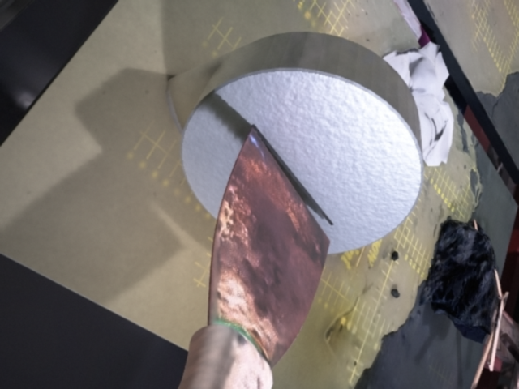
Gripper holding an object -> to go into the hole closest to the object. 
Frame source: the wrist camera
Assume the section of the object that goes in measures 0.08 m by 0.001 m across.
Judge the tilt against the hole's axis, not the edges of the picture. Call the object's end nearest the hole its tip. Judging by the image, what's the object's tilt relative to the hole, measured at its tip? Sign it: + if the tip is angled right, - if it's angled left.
3.6°
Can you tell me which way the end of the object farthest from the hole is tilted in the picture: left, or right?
Left
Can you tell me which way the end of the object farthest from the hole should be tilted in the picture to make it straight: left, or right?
Right
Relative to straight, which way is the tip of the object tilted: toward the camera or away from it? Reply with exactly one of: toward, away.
away
